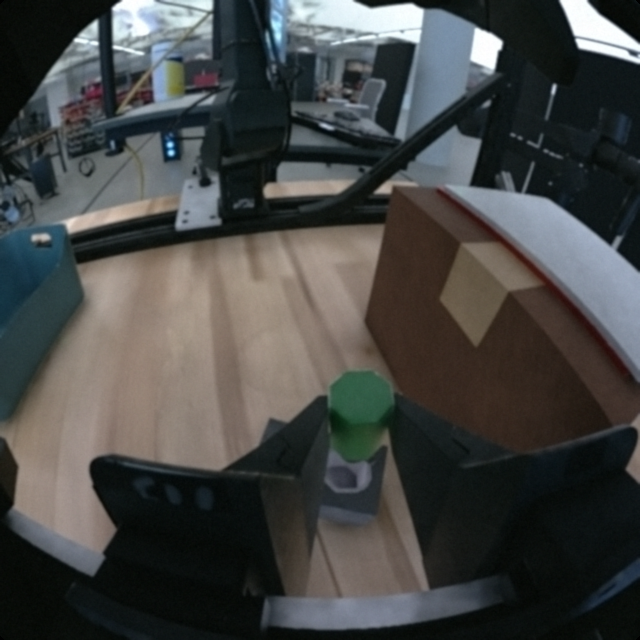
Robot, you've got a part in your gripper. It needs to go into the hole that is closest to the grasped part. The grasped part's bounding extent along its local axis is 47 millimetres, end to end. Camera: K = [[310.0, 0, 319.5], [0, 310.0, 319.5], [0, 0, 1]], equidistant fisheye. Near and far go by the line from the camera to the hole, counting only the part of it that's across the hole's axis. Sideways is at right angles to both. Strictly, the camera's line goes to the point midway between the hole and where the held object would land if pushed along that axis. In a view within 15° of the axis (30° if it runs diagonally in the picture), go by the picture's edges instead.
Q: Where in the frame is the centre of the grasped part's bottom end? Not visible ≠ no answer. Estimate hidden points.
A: (353, 450)
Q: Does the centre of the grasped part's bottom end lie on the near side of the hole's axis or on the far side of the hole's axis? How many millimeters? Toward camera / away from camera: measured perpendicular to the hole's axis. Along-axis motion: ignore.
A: 1.5 mm to the far side
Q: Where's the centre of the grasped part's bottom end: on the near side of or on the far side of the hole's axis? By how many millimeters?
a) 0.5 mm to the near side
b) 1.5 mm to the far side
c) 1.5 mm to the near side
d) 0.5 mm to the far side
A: b
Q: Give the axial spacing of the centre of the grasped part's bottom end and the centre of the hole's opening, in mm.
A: 22.3
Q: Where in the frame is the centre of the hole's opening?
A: (346, 468)
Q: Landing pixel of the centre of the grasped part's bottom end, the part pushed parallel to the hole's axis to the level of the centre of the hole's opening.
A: (346, 465)
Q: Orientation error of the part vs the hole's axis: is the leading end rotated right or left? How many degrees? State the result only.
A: 6° right
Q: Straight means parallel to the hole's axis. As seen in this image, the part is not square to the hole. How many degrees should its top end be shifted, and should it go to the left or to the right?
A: 6 degrees, to the right
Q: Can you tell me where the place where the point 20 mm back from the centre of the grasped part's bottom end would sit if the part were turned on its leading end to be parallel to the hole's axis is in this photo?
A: (362, 431)
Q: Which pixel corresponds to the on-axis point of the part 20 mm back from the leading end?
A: (356, 431)
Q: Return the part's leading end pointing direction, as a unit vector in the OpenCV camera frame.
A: [0.04, 0.71, 0.70]
